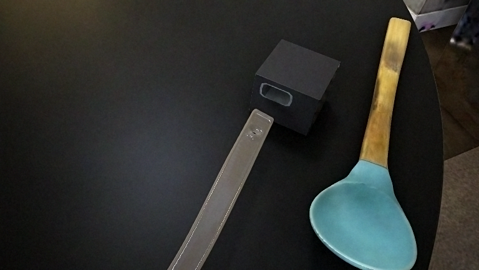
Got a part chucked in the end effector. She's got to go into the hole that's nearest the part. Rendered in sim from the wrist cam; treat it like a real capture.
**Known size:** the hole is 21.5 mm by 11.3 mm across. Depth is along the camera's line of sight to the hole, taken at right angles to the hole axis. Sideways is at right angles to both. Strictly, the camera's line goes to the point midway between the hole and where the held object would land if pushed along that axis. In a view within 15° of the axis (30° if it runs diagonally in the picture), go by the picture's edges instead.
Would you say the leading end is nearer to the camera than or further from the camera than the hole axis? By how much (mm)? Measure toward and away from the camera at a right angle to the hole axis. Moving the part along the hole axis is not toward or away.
Further, 5.7 mm

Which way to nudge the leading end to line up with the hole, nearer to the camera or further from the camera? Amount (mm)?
Nearer, 5.7 mm

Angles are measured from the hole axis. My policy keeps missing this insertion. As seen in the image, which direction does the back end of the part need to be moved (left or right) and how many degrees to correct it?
Left, 4 degrees

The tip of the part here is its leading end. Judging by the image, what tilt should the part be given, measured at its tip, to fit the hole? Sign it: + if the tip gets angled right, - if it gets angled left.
4°

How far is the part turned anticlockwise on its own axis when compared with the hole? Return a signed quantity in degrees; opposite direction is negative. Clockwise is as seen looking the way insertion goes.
-12

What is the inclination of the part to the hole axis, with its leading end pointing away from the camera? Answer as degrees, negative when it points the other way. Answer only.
6

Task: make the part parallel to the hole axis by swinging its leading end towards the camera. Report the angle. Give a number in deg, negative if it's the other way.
6
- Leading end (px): (263, 115)
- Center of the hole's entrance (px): (275, 94)
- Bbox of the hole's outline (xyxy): [261, 84, 290, 104]
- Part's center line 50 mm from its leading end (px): (237, 164)
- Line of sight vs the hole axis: 44°
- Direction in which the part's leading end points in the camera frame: [0.35, -0.62, 0.70]
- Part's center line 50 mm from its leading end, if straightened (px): (230, 165)
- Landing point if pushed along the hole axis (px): (273, 100)
